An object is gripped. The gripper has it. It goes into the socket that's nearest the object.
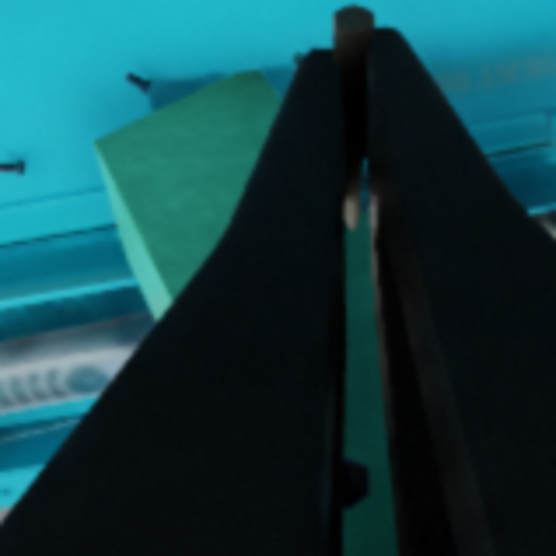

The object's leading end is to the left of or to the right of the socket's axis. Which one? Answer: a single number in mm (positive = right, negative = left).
+5.3
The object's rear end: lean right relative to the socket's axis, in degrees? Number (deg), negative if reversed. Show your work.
Leading end at [352, 226]
20 mm back along its center line: [353, 79]
If it were straight, that would be at [327, 79]
The difference has a component of 25.3 px right
At about 10.58 px/mm, that's 25.3 / 10.58 = 2.4 mm
Its rear end leans asin(2.4 / 20) = 7° that way, so its leading end points left
So: +7
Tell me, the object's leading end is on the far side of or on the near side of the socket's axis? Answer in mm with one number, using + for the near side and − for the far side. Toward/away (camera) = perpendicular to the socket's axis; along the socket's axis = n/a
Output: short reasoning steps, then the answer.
Leading end at [352, 226], socket at [347, 482]
Gap along the axis ≈ 32.9 mm
Pushed straight in, it lands at [385, 425]
Its miss has a component of 47.3 px to the far side
Scale that way ≈ 8.91 px/mm
Offset = 47.3 / 8.91 = 5.3 mm
So: -5.3
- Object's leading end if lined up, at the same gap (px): [307, 282]
